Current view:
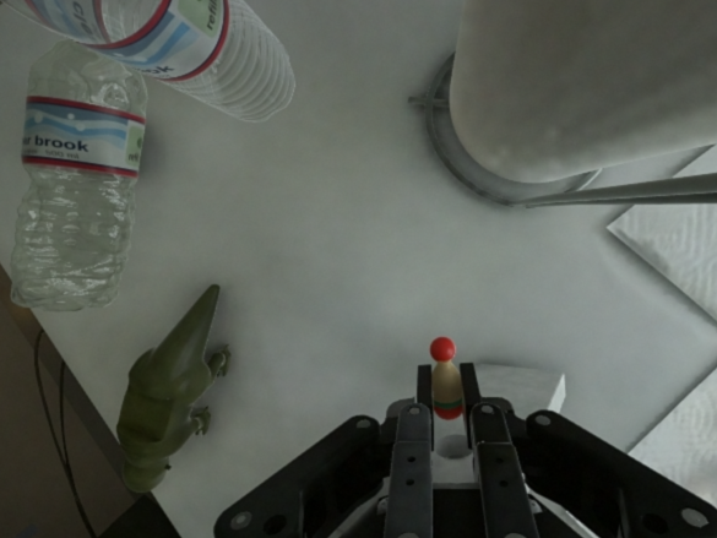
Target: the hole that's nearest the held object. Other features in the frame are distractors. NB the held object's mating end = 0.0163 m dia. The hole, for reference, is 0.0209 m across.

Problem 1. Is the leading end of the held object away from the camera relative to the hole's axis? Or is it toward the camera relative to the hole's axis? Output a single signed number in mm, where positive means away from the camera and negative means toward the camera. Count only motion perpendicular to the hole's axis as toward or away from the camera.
-8.2

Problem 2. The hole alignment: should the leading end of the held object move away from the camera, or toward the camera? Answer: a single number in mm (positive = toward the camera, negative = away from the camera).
-8.2

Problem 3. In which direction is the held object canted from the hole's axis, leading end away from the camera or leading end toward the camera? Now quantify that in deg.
away, 8°

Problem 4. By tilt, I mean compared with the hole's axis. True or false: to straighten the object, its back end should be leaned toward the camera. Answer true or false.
false

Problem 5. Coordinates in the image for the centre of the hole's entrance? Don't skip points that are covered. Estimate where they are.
(454, 446)

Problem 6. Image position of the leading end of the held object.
(449, 412)

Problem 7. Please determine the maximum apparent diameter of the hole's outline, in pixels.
41 px

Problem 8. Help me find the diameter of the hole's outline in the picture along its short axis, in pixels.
25 px

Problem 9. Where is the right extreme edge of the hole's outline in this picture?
(475, 444)

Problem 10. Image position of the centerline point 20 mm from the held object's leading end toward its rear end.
(445, 376)

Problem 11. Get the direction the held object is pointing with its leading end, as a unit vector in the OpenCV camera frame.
[0.11, 0.95, 0.28]

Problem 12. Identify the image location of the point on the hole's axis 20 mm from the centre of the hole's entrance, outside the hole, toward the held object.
(450, 409)

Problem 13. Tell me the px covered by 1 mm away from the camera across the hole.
1.2

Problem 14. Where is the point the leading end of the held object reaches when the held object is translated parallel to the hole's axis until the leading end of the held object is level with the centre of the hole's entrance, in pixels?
(454, 456)

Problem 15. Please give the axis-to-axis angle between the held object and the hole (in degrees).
8°
